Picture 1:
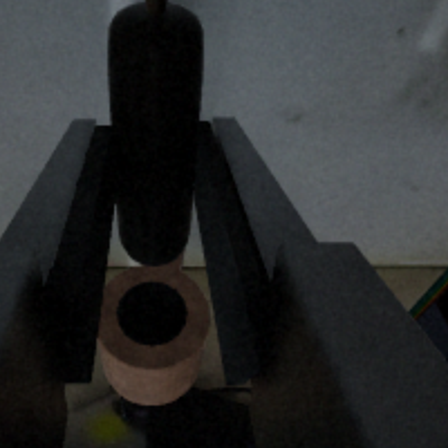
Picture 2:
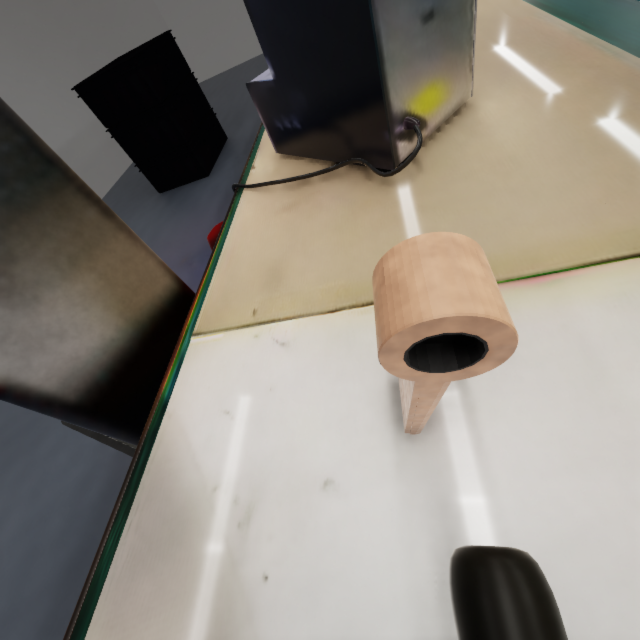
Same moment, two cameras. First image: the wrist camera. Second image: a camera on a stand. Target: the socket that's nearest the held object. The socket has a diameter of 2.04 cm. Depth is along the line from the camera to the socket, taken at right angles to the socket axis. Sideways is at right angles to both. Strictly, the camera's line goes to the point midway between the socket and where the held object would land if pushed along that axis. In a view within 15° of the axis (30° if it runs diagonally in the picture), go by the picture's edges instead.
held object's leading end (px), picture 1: [154, 245]
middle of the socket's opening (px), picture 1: [152, 311]
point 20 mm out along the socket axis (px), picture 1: [152, 276]
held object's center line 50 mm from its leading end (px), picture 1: [155, 38]
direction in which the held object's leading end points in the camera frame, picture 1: [-0.01, 0.66, 0.75]
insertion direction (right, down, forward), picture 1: [-0.01, 0.68, 0.73]
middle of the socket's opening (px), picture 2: [444, 354]
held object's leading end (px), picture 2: [489, 547]
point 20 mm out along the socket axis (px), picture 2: [460, 427]
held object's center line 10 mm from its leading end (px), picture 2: [507, 625]
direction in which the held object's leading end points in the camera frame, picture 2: [0.06, -0.78, 0.62]
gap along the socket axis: 43.4 mm
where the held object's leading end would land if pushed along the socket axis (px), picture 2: [442, 342]
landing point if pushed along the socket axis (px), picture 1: [153, 331]
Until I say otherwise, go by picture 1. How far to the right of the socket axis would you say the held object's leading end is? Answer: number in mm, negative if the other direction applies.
0.4
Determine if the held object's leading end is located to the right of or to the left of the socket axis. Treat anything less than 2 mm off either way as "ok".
ok
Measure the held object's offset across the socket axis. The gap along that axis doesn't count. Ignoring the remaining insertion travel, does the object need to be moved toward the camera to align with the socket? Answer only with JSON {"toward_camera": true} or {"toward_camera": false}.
{"toward_camera": false}
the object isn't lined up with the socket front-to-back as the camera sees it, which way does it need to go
back, away from the camera
